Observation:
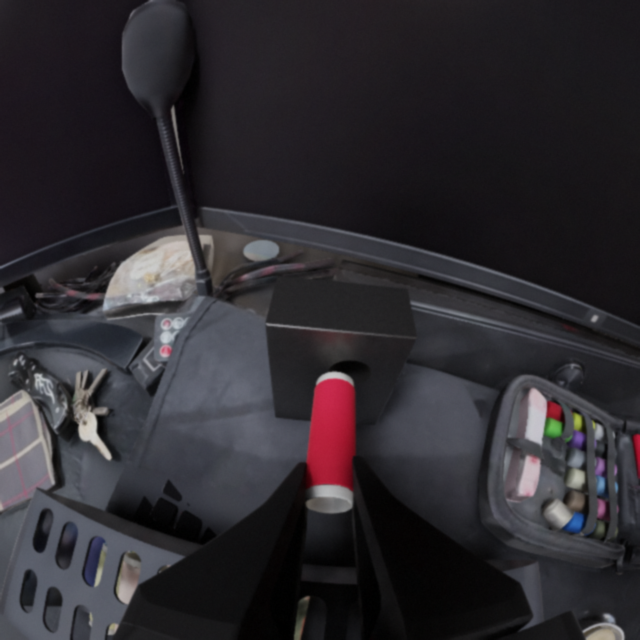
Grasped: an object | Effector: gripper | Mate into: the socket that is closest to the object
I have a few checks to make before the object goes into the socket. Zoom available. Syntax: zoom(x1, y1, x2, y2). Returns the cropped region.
zoom(190, 280, 470, 560)
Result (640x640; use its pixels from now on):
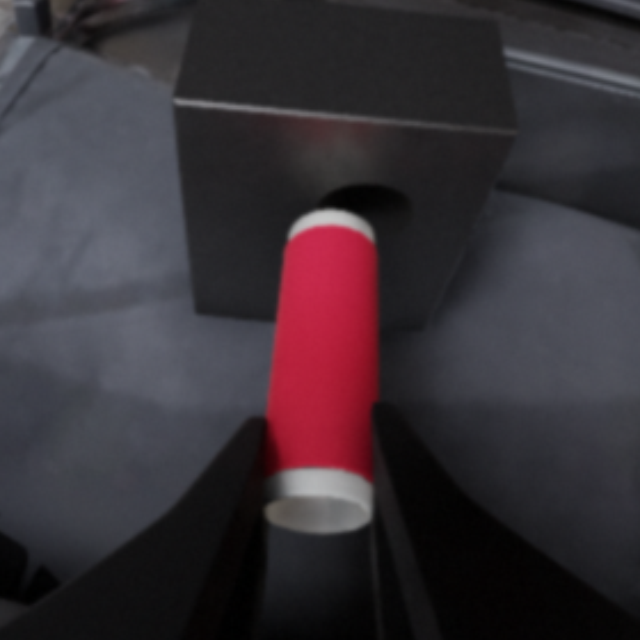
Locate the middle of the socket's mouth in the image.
[365, 213]
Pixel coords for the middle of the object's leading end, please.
[331, 238]
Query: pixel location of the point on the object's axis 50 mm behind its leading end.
[319, 472]
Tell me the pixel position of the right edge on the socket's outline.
[415, 214]
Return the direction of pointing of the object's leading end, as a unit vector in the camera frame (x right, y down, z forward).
[0.07, -0.57, 0.82]
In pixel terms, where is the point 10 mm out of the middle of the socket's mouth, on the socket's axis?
[364, 254]
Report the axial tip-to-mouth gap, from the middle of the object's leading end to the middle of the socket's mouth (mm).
10.0 mm
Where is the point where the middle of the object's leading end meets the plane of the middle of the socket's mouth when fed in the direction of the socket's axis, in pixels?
[333, 197]
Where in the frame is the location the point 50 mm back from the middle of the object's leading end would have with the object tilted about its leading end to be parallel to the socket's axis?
[319, 491]
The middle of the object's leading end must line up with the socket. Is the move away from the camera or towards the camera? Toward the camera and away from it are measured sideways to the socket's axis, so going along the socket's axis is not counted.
Away
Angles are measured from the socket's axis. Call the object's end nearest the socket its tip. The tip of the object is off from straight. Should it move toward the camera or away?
toward
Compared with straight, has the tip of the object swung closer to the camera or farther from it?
farther
